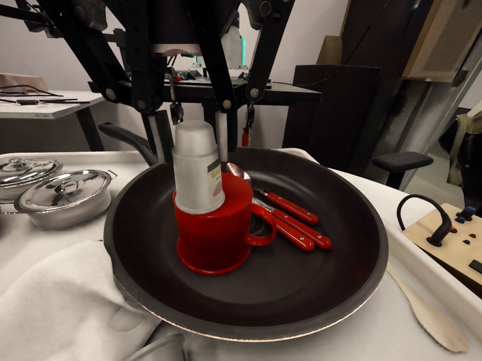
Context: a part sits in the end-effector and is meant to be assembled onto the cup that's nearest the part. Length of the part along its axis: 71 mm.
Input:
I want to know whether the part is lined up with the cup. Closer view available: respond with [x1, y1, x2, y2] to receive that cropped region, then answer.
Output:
[50, 80, 290, 320]
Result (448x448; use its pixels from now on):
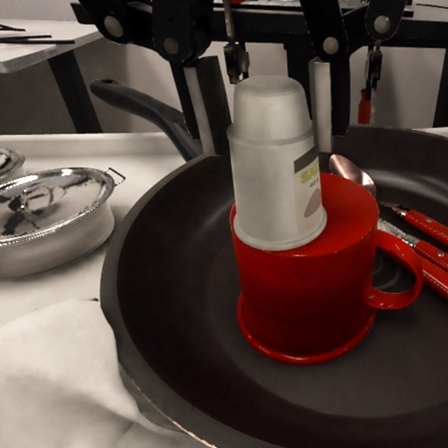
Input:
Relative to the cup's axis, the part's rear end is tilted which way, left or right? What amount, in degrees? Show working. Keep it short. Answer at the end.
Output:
Leading end at (281, 220)
50 mm back along its center line: (273, 130)
If it were straight, that would be at (273, 129)
The difference has a component of 0.4 px left
At about 2.33 px/mm, that's 0.4 / 2.33 = 0.2 mm
Its rear end leans asin(0.2 / 50) = 0° that way
Answer: 0 degrees
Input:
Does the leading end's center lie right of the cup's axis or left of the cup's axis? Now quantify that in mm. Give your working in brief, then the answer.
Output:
Leading end at (281, 220), cup at (306, 206)
Gap along the axis ≈ 0.4 mm
Pushed straight on, it lands at (281, 221)
Its miss has a component of 25.8 px left
Scale that way ≈ 1.89 px/mm
Offset = 25.8 / 1.89 = 13.7 mm
Answer: left, 13.7 mm
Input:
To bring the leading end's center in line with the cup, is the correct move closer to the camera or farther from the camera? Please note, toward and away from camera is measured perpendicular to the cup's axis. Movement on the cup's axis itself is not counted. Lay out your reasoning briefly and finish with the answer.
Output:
Leading end at (281, 220), cup at (306, 206)
Gap along the axis ≈ 0.4 mm
Pushed straight on, it lands at (281, 221)
Its miss has a component of 12.9 px closer to the camera
Scale that way ≈ 1.08 px/mm
Offset = 12.9 / 1.08 = 11.9 mm
Answer: farther
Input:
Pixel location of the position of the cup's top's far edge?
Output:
(302, 171)
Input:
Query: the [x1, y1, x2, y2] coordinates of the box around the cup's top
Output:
[229, 171, 379, 257]
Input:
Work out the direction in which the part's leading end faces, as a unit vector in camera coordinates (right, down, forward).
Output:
[-0.04, 0.85, 0.53]
